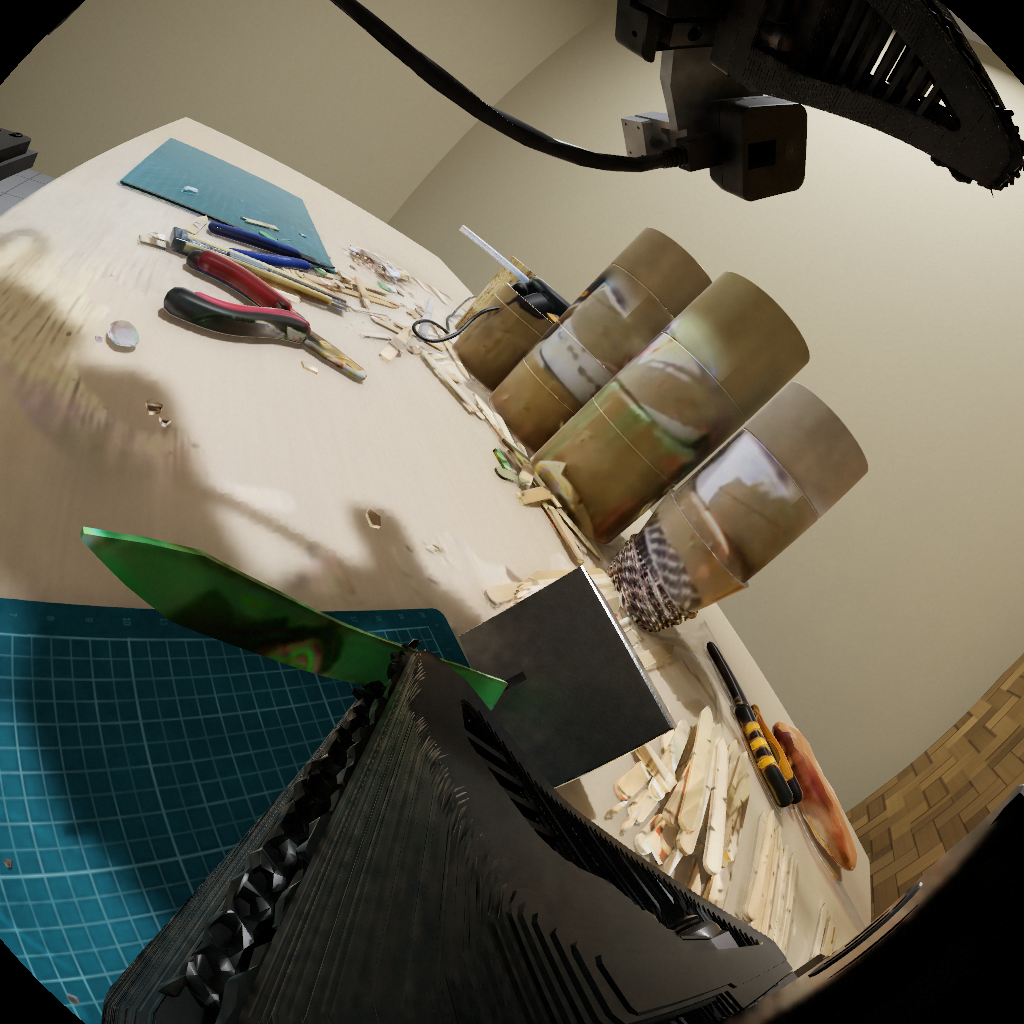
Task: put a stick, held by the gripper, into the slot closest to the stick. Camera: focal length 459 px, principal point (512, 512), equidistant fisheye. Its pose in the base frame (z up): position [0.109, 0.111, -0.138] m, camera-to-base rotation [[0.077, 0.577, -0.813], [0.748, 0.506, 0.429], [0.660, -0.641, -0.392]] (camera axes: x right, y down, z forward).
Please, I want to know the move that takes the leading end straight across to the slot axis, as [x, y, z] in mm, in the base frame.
[-2.9, 0.2, 3.6]
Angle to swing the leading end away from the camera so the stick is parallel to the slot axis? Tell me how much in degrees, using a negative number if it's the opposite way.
-0.5
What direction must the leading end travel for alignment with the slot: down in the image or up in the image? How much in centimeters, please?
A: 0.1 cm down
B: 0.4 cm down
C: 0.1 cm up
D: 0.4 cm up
D
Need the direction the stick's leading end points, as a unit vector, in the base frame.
[-0.38, 0.84, -0.38]
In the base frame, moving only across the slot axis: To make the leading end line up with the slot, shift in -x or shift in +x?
-x
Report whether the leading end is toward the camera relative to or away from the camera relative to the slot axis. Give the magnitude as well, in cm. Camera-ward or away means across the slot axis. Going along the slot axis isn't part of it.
Away, 0.1 cm
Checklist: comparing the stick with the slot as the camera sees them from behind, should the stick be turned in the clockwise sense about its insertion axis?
Yes
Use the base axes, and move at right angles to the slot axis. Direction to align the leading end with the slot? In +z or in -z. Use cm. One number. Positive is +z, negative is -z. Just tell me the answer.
+0.4
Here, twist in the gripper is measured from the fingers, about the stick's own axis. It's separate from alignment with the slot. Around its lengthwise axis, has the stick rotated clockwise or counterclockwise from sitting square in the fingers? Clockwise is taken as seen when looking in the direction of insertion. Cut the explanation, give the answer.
Counterclockwise
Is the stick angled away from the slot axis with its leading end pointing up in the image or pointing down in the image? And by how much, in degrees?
Down, 1.1 degrees
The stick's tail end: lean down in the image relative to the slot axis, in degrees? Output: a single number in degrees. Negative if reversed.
-1.1
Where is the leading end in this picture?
(498, 695)
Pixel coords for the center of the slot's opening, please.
(509, 683)
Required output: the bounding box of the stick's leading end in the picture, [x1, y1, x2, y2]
[487, 680, 508, 710]
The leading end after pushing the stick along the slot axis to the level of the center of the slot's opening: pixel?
(502, 696)
